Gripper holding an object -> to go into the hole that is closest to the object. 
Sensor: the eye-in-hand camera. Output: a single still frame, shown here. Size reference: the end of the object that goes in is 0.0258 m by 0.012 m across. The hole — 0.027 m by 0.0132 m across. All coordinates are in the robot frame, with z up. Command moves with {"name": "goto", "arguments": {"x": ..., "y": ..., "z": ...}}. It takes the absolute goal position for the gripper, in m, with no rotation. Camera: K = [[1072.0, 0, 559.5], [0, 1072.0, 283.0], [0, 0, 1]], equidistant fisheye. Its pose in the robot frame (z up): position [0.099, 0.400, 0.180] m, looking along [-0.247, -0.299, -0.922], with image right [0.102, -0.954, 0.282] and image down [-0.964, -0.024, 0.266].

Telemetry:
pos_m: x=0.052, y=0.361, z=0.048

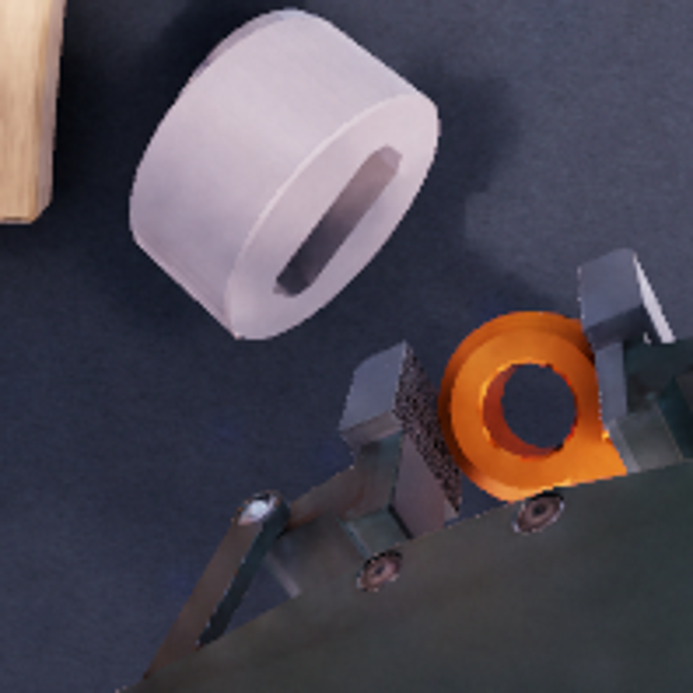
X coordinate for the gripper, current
0.052
